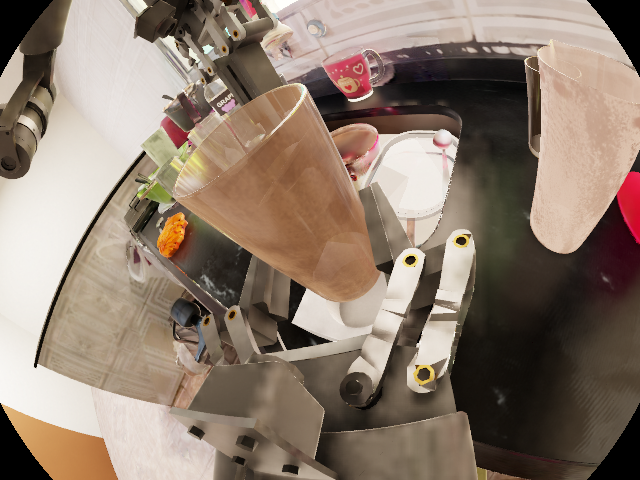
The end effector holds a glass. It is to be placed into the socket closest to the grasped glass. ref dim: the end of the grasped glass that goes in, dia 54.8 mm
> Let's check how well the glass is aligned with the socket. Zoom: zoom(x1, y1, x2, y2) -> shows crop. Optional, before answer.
zoom(150, 70, 500, 420)
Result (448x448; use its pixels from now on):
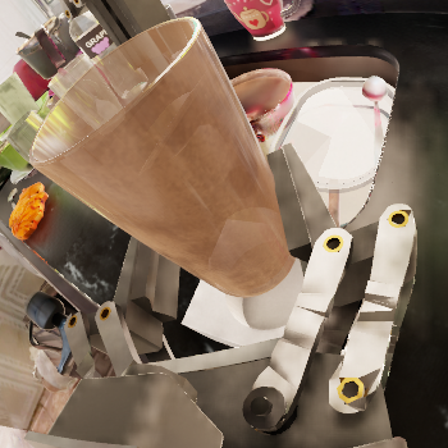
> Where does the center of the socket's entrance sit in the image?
(268, 283)
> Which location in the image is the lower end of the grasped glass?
(251, 252)
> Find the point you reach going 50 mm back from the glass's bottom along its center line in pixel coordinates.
(204, 197)
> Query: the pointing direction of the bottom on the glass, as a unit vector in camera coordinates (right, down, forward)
[0.46, 0.53, 0.72]
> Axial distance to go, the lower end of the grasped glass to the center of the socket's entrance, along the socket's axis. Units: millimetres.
27.7 mm
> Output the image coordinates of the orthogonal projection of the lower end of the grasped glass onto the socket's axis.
(251, 263)
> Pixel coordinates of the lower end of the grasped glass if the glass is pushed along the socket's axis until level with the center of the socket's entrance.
(268, 273)
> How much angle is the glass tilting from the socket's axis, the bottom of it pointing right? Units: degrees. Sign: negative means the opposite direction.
0.8
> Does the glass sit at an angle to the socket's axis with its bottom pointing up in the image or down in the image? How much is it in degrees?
up, 0.5 degrees
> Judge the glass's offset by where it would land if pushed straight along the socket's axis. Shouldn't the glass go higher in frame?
No
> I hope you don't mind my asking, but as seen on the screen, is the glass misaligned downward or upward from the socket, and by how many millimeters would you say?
Upward, 6.2 mm
